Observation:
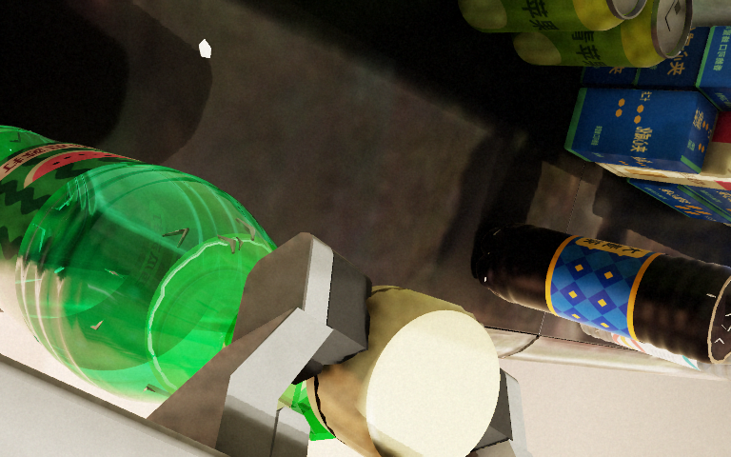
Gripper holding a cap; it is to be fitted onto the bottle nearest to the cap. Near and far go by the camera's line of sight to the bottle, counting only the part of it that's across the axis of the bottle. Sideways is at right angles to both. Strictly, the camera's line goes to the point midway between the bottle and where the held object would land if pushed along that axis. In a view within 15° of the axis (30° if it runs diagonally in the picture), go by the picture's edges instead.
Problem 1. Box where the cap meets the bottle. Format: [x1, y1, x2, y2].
[230, 187, 500, 457]
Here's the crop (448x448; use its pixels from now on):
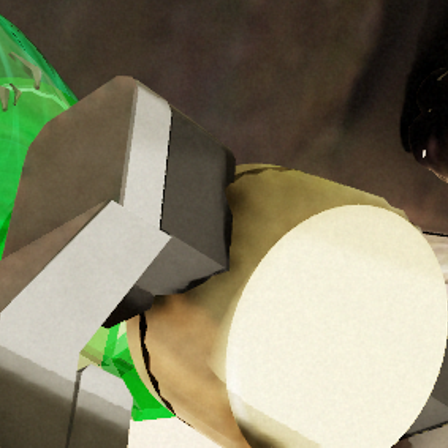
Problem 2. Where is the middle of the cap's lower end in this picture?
x=244, y=295
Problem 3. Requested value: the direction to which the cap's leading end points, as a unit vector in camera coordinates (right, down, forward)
[-0.53, -0.08, 0.85]
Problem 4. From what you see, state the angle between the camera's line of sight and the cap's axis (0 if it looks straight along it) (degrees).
36
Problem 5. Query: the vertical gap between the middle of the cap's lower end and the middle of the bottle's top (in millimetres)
6.1
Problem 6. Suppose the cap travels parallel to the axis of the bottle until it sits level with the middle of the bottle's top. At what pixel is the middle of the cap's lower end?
x=209, y=278
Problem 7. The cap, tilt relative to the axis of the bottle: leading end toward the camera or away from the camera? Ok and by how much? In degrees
13 deg away
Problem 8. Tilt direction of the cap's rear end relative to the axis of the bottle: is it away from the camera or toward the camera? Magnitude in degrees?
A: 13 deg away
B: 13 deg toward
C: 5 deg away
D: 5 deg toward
B
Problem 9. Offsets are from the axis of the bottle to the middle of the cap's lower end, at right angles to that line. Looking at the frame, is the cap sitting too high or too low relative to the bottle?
Too high
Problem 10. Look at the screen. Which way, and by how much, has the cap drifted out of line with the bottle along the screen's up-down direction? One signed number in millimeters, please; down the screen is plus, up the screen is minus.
-5.5 mm
